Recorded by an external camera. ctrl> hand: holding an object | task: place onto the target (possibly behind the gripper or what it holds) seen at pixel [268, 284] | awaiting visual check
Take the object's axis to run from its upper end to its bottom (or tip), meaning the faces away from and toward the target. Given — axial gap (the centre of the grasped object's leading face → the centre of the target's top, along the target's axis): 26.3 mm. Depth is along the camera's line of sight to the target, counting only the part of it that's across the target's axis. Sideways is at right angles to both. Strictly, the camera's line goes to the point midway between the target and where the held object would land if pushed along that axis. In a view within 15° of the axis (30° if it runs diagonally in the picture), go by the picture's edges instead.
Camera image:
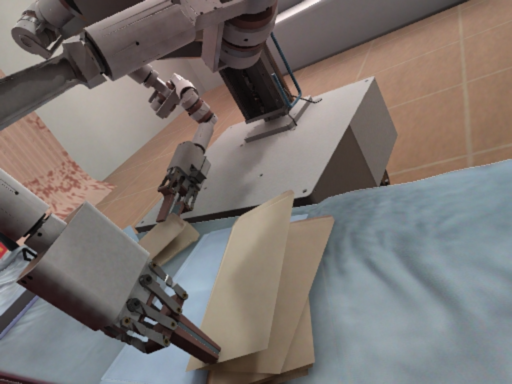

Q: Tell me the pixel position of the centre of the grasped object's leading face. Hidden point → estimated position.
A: (247, 269)
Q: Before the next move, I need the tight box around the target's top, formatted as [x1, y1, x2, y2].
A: [192, 219, 330, 366]
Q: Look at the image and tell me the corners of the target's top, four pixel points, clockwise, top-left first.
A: (262, 232), (330, 219), (278, 366), (192, 364)
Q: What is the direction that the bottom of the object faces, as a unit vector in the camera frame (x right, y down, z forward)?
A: [0.65, 0.65, 0.39]
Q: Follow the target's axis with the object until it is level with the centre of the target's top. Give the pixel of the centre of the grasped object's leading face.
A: (257, 284)
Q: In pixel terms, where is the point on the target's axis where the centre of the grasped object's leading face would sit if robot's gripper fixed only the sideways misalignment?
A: (258, 269)
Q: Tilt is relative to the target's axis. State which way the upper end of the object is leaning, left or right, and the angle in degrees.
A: Left, 13 degrees
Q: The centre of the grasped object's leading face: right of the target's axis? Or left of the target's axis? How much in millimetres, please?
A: 11 mm left
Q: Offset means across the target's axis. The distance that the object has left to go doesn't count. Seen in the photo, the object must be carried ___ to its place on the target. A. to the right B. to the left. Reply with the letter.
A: A
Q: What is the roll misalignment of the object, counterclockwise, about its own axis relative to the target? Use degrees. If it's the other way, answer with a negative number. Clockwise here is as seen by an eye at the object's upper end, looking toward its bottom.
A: 7
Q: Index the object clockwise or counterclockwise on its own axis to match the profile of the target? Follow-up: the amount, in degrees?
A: 7 deg clockwise
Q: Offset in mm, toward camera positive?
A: -14 mm
